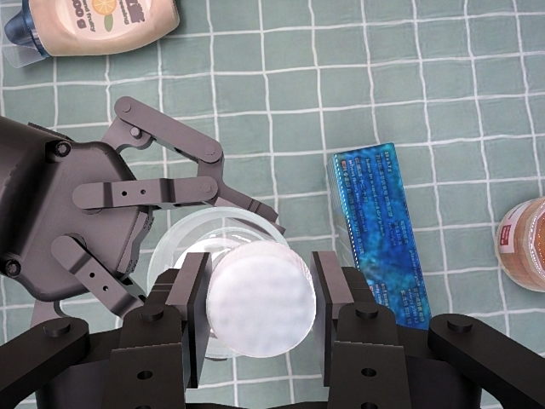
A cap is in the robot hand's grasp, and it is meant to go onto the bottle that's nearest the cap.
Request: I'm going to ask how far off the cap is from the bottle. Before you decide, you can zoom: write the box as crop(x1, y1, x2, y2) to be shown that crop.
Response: crop(100, 89, 420, 409)
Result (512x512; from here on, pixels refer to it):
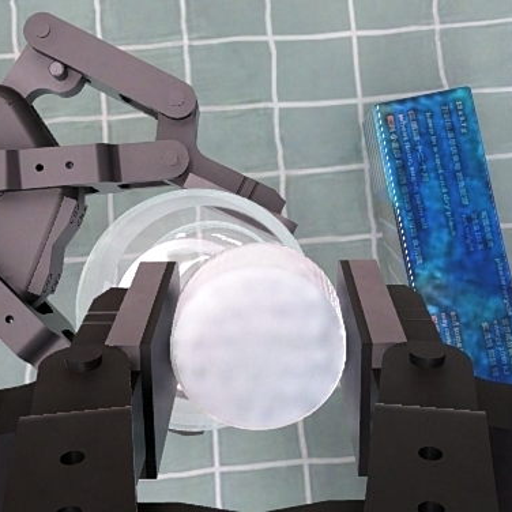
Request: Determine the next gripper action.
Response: Tilt the cap's back end 20° up in the image, pivoting on its leading end. Move the cap 14 mm left and 1 mm up in the image. Then push it straight on.
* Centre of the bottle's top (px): (183, 315)
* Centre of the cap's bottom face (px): (258, 321)
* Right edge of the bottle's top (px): (252, 315)
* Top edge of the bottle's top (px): (184, 246)
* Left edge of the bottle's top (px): (114, 315)
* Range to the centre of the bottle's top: 16.8 cm
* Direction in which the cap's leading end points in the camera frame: [-0.02, -0.24, 0.97]
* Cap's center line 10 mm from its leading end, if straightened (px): (258, 323)
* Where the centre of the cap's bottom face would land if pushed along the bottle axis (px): (257, 319)
